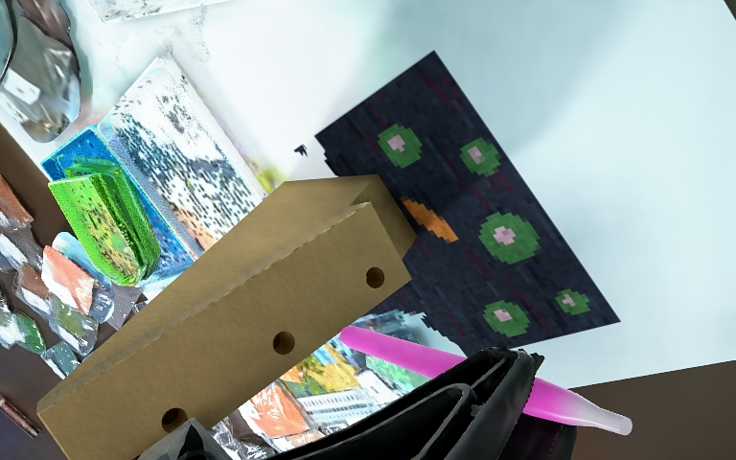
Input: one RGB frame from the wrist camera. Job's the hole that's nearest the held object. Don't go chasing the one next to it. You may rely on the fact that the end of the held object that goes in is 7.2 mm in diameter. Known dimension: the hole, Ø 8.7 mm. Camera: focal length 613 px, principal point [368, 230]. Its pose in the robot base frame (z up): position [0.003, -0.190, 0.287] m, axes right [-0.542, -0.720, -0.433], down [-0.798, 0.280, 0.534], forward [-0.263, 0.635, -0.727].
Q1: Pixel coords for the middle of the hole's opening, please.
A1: [283, 342]
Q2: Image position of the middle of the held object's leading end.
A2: [348, 335]
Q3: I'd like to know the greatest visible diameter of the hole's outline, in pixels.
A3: 24 px
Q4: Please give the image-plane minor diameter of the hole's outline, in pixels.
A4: 22 px
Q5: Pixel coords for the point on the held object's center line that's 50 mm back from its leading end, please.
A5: [416, 357]
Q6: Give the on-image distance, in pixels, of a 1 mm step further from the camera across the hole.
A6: 2.5
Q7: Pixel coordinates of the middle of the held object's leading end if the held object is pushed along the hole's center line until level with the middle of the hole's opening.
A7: [312, 329]
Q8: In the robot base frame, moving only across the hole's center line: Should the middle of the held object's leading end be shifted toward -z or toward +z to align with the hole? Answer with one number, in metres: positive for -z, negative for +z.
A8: -0.011
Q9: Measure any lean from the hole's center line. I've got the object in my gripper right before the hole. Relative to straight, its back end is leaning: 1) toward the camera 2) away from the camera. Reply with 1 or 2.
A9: 1
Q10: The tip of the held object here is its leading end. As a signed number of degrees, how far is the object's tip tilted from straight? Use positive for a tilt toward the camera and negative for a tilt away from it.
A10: -4°
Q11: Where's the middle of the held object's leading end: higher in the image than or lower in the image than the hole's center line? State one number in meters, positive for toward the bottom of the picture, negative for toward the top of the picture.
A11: -0.007
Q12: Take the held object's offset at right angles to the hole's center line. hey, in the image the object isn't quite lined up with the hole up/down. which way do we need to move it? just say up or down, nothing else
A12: down
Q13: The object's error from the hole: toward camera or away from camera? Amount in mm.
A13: Away from camera, 10 mm.
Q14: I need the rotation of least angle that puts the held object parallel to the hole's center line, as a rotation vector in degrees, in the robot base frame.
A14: [5, 0, -1]
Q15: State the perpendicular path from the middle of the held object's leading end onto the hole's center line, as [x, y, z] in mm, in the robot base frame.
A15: [3.7, 4.8, 10.8]
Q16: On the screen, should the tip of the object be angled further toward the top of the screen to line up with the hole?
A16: No
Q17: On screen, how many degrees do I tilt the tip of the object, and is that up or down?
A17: 3°, down
